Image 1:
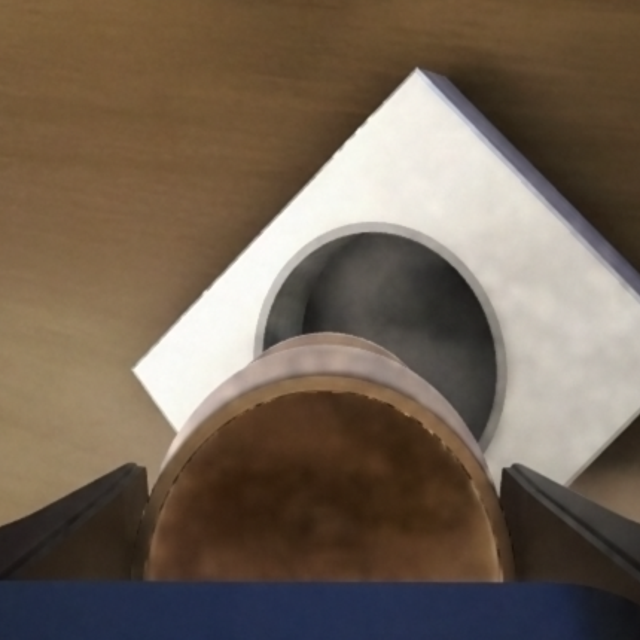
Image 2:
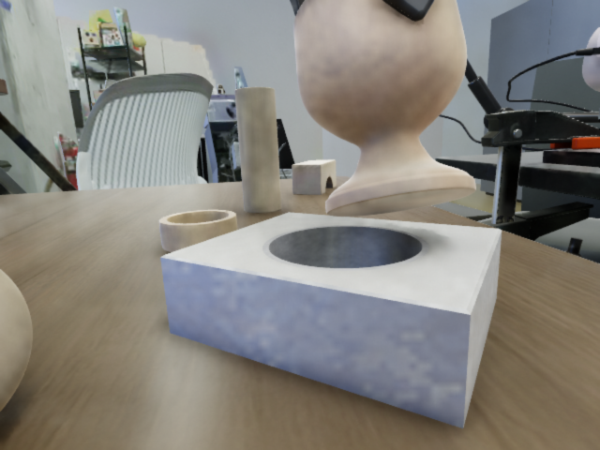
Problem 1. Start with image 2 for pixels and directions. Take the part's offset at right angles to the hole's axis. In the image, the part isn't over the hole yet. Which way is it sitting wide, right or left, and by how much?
Right, 16 mm

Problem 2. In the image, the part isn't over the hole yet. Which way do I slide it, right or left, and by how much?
Left, 16 mm

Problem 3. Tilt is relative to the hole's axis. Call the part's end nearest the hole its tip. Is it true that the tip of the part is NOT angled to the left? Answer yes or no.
yes

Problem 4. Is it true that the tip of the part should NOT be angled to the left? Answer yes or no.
no

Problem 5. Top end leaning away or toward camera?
away

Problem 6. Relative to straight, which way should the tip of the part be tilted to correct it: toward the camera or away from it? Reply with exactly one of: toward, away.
away
